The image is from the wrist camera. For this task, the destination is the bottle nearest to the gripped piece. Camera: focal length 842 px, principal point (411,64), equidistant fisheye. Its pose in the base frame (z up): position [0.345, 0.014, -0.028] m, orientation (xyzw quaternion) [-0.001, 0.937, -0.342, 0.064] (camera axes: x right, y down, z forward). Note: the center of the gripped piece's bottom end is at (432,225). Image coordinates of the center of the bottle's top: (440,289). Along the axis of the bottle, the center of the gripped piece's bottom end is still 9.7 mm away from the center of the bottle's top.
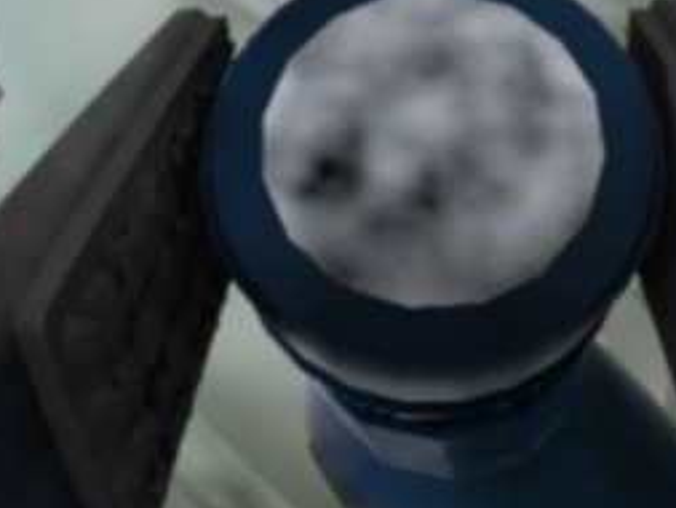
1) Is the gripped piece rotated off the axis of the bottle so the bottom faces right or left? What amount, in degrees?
3 degrees left
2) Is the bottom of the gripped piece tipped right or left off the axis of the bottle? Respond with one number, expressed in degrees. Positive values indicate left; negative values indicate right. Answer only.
3
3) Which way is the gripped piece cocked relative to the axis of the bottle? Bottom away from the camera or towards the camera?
away
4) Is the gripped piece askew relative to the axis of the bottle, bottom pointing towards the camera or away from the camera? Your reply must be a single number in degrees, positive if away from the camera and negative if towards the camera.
14
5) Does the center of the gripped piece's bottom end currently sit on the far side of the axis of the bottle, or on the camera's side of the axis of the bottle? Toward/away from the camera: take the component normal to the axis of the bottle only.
far side
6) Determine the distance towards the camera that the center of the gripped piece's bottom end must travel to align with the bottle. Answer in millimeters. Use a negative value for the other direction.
3.2
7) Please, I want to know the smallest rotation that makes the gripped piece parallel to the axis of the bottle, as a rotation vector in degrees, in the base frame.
[13, 6, 0]
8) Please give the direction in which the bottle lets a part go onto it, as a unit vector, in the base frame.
[0.00, 0.00, -1.00]
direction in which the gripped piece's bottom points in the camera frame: [0.02, 0.46, 0.89]
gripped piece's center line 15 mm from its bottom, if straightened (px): (416,147)
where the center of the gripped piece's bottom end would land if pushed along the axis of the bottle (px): (440,265)
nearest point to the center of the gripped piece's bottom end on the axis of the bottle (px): (432,252)
